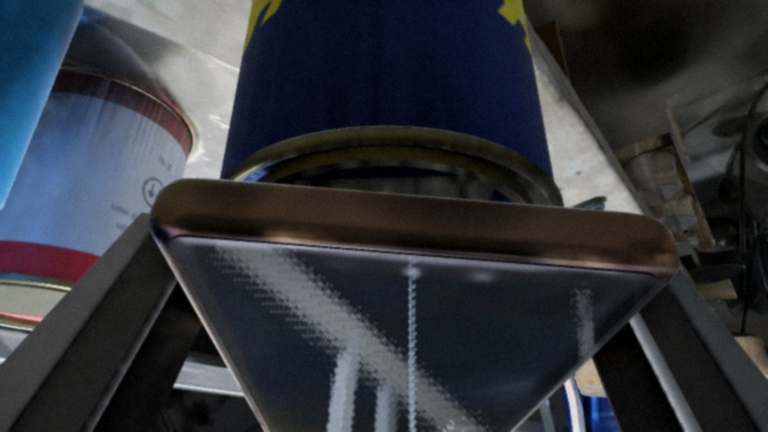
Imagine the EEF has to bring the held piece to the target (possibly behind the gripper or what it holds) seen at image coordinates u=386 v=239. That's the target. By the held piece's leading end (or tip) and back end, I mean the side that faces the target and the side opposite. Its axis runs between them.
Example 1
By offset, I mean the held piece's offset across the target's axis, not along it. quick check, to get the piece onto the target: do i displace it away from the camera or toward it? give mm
away from the camera, 2 mm
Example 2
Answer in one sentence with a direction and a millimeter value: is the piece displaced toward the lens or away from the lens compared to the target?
It is displaced 2 mm toward the lens.
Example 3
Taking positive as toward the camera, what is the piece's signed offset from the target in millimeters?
+2 mm
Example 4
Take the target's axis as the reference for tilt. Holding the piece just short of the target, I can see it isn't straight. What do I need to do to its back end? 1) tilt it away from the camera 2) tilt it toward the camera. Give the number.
1
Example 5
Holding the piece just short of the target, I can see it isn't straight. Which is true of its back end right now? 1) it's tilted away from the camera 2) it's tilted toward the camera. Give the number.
2
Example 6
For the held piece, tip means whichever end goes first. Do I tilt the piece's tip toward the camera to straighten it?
Yes.
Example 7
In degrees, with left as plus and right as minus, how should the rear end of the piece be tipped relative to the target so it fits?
-3°
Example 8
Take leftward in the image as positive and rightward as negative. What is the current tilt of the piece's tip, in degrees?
-3°
